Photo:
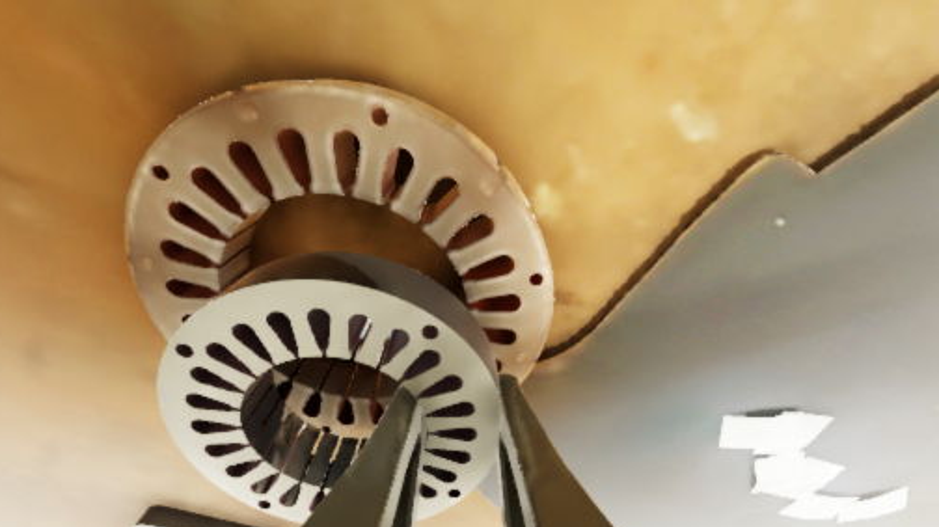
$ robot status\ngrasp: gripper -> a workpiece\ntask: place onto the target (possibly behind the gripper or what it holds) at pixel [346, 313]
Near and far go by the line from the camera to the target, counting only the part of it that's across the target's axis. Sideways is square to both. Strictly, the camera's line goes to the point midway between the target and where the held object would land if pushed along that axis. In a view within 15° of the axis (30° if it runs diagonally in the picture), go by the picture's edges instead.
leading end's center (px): x=354, y=382
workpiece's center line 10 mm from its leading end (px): x=344, y=408
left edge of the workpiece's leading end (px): x=206, y=328
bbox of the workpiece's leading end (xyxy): [204, 249, 497, 476]
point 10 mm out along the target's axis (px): x=334, y=334
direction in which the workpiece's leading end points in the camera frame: [0.00, -0.42, 0.91]
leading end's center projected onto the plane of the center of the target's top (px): x=366, y=353
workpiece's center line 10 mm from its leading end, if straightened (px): x=343, y=410
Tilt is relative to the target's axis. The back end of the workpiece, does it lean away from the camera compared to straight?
No
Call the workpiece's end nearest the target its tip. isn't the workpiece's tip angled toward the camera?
no
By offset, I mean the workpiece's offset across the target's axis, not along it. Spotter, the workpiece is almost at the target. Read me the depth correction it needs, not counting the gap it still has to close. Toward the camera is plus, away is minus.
+13 mm
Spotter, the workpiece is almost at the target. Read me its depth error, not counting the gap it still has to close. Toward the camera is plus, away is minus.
-13 mm
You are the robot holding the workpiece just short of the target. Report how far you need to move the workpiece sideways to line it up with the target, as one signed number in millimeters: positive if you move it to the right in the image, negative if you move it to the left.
-11 mm
